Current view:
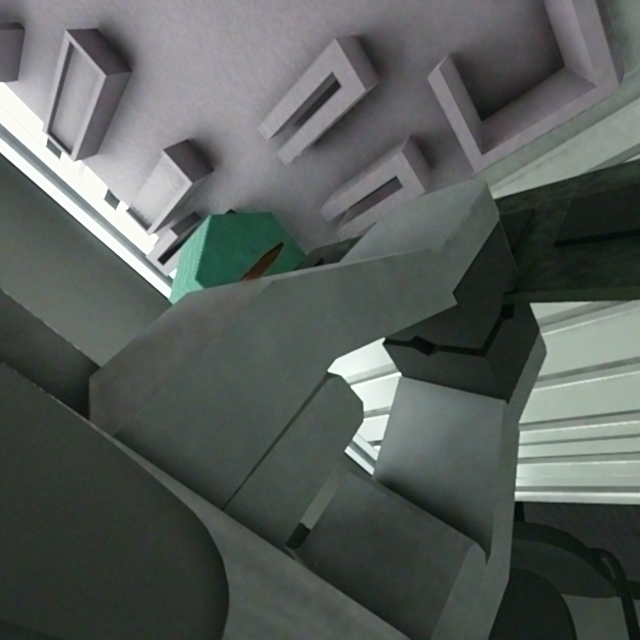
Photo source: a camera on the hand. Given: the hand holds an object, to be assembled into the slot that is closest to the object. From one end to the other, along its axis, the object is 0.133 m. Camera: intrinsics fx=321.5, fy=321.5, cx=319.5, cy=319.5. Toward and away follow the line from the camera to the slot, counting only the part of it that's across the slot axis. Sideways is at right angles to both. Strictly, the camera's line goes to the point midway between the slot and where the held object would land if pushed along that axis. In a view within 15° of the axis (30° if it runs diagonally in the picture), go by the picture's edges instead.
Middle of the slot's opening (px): (259, 267)
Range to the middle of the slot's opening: 12.7 cm
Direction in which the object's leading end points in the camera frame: [-0.61, -0.01, 0.79]
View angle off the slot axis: 32°
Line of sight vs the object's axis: 33°
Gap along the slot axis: 16.9 mm
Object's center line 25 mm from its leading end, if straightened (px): (335, 257)
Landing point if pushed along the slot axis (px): (265, 288)
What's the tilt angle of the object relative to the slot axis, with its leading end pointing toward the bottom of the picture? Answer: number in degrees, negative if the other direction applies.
-7
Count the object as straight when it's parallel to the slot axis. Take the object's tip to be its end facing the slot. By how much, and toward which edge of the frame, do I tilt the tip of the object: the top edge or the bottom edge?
7° toward the bottom edge
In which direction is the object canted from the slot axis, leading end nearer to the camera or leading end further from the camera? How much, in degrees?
Further, 4°
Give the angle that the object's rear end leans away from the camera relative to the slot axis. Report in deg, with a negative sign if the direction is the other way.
-4
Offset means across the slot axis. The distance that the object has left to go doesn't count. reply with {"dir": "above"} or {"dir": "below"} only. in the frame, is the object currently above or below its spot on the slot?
{"dir": "below"}
